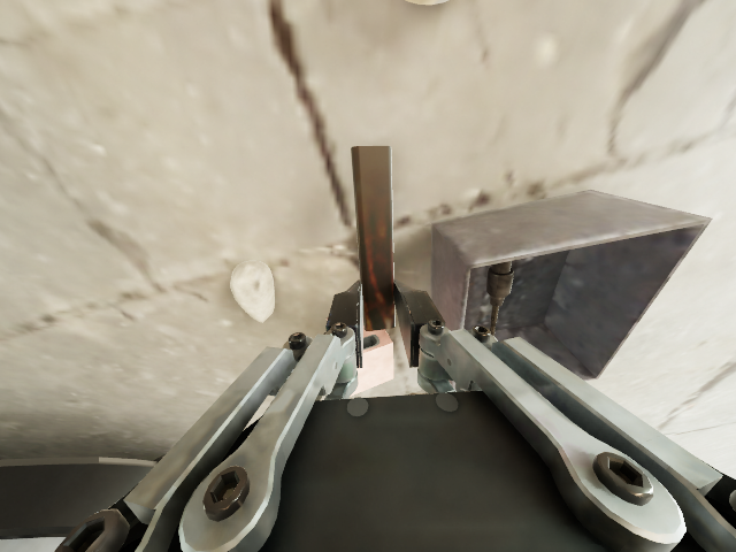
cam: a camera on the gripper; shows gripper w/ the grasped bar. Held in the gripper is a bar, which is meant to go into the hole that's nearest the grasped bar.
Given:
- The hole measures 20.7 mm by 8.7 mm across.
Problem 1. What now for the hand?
Tilt the bar's back end 15° closer to the camera, pivoting on its leading end. Turn it 10° counterclockwise, as seen from its back end. Move the bar 12 mm left and 6 mm farther from the camera. Then push it straight in.
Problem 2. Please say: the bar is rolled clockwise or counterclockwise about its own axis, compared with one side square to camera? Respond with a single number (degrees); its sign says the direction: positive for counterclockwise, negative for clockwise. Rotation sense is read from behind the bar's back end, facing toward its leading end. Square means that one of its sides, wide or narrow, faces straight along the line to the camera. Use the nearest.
11
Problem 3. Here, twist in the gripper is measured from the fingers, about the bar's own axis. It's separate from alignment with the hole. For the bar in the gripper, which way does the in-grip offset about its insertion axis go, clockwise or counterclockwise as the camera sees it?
counterclockwise
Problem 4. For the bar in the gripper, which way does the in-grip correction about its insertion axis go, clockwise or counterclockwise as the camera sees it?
clockwise
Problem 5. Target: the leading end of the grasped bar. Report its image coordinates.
[379, 326]
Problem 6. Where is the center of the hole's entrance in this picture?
[362, 344]
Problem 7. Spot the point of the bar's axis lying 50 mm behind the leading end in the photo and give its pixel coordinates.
[375, 248]
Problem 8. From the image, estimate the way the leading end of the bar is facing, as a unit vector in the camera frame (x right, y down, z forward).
[0.06, 0.95, 0.32]
